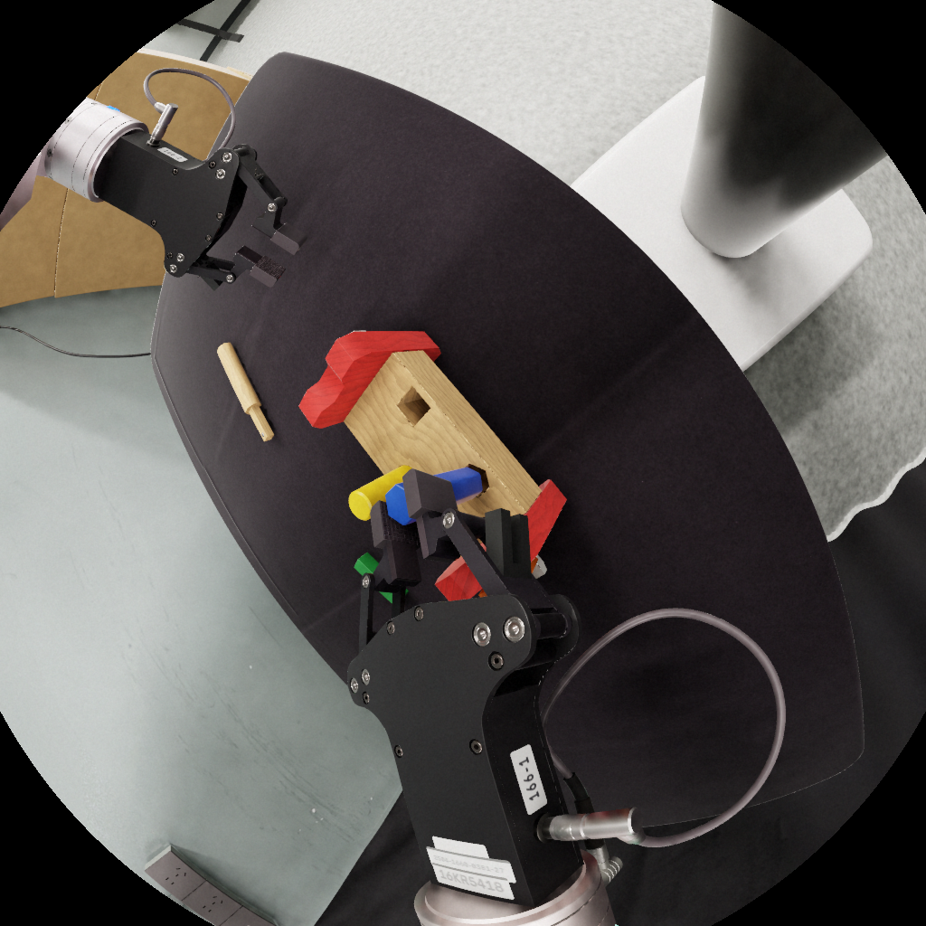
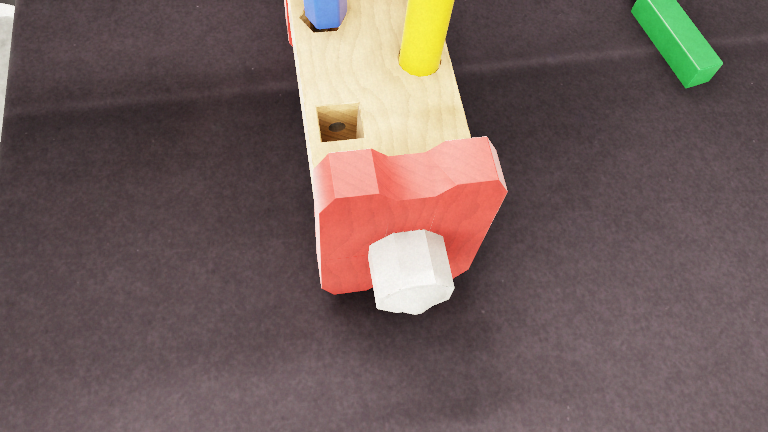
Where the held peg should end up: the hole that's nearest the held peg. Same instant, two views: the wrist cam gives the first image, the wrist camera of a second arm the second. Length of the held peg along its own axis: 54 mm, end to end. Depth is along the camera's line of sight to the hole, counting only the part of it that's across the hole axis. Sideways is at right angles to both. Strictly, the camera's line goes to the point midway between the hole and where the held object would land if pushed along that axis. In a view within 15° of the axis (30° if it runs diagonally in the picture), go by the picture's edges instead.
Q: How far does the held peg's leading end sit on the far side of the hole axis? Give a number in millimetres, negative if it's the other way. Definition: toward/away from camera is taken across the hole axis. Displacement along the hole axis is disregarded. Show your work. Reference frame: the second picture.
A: The second picture: leading end at [326, 12], hole at [322, 16]
The first picture: leading end at [469, 483], hole at [473, 480]
Let g be the gap along the axis, d the offset away from the second picture's camera, and s the offset to the right in the second picture
s ≈ 1.5 mm
In the second picture it looks 1.3 mm out along the axis: 0.68 g + 0.73 d = 1.3
In the first picture it looks -0.4 mm across the axis (down is positive): 1.0 d - 0.1 s = -0.4
Solving: g = 2.2 mm, d = -0.2 mm
Final answer: -0.2

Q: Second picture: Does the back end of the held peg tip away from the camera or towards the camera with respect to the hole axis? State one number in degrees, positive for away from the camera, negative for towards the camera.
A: -11
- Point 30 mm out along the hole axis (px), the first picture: [445, 503]
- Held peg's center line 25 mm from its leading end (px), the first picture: [441, 491]
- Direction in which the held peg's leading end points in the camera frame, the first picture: [0.52, -0.11, 0.85]
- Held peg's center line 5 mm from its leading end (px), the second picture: [325, 5]
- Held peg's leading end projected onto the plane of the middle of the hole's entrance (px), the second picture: [326, 16]
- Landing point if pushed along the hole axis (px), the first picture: [471, 481]
